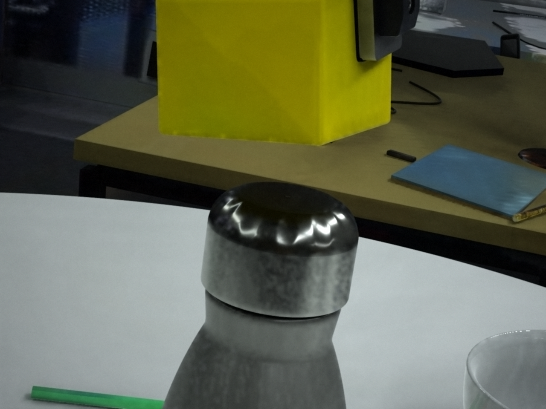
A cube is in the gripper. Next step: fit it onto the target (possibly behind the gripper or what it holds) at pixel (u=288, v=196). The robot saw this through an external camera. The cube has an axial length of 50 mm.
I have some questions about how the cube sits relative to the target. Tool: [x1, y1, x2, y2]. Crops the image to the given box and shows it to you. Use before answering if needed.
[140, 0, 440, 300]
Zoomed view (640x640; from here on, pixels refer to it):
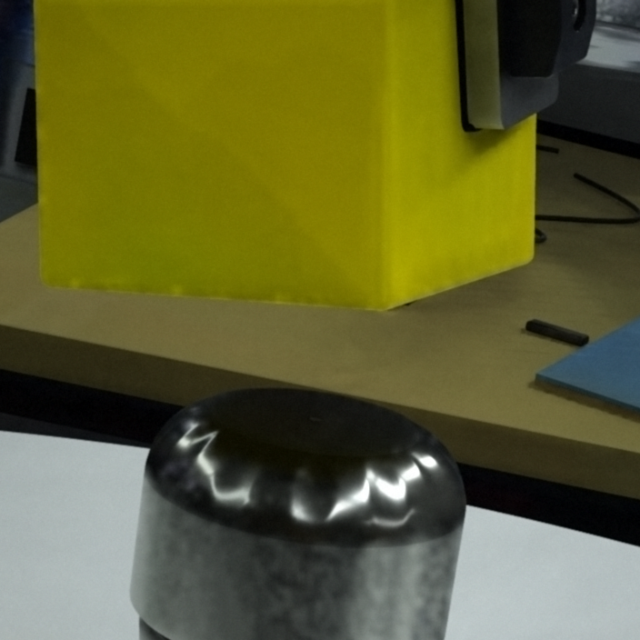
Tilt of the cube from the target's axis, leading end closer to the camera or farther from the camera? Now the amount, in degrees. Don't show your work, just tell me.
5.8 deg closer
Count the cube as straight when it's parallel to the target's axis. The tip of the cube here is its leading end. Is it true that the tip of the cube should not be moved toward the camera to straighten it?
Yes
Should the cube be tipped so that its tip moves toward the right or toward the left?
Its tip should move toward the left.
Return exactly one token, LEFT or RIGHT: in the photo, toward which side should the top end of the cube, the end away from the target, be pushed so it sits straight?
RIGHT
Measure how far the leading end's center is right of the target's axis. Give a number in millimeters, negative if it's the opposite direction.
-5.4
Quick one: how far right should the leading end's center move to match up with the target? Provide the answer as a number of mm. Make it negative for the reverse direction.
5.4
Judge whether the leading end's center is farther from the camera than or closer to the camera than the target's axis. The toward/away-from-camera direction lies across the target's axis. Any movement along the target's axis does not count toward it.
farther
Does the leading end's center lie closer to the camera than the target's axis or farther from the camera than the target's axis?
farther
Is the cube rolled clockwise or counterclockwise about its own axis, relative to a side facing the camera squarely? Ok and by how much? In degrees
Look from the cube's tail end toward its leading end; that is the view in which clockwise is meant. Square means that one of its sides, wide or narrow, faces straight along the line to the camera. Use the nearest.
26.7 deg clockwise
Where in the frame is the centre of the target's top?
(315, 419)
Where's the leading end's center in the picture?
(294, 275)
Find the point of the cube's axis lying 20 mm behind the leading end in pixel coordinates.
(294, 123)
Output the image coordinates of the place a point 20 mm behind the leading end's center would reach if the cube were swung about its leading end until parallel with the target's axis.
(315, 127)
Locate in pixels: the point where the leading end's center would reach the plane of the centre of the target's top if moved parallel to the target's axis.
(277, 397)
